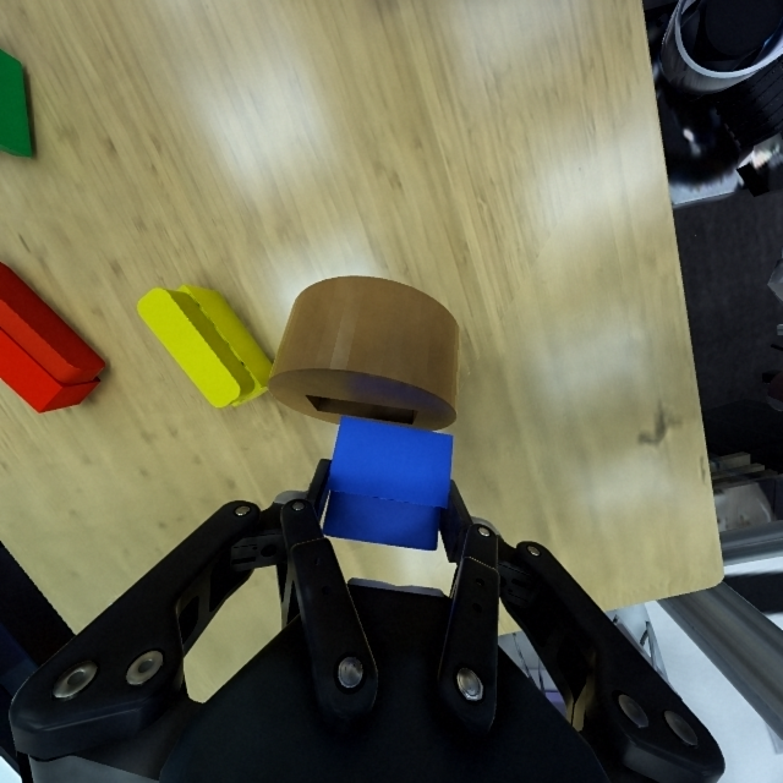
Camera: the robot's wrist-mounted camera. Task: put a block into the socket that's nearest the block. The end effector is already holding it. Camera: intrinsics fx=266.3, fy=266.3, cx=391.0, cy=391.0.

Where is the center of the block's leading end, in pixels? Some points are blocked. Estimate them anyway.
x=394, y=431

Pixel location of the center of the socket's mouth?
x=363, y=410

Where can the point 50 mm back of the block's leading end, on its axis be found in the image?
x=381, y=521

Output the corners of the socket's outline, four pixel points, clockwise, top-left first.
x=304, y=394, x=418, y=410, x=412, y=424, x=317, y=411

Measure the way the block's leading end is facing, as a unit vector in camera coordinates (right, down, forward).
[0.15, -0.93, 0.35]

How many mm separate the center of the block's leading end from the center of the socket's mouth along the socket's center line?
9 mm

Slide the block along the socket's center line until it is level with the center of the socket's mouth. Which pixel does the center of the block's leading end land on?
x=396, y=416

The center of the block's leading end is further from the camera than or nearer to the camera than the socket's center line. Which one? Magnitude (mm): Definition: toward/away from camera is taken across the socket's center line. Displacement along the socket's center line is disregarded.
Can't tell exactly from this view: somewhere between 7 mm nearer and 4 mm further. I'd look again from closer, or from another side.

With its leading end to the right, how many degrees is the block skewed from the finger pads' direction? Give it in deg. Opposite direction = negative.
0

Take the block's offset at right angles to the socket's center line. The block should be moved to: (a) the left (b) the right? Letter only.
a

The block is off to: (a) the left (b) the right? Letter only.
b

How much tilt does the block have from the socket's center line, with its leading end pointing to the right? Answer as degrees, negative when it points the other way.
0

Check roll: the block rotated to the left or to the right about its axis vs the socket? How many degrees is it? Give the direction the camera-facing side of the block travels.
Right, 5°

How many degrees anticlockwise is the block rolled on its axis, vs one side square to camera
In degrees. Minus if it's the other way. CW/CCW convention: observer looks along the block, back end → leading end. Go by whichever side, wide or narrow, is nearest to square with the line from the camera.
-6
